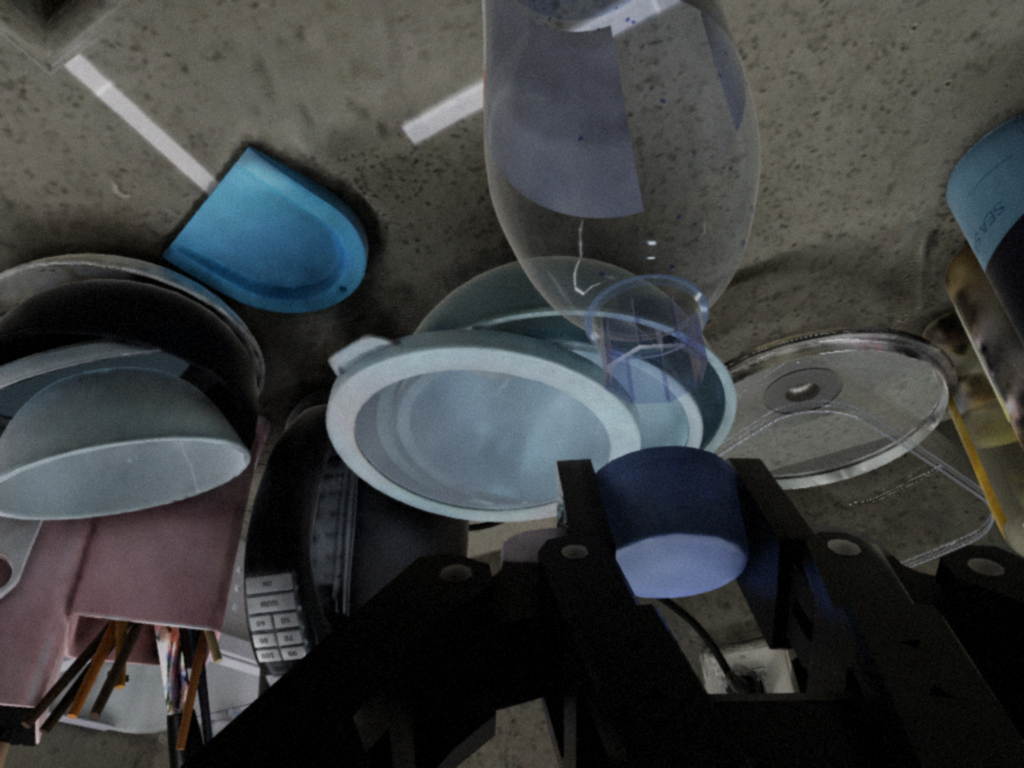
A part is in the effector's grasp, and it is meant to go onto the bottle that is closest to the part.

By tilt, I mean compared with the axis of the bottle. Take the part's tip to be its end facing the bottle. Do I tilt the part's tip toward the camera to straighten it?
Yes.

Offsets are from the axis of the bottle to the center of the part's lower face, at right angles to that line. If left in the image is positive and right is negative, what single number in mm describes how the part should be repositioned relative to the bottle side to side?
-2.6 mm

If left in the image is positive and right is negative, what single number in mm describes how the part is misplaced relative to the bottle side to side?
+2.6 mm

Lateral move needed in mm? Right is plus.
2.6 mm

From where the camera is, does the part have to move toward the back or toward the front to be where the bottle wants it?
back

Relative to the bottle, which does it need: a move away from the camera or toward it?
away
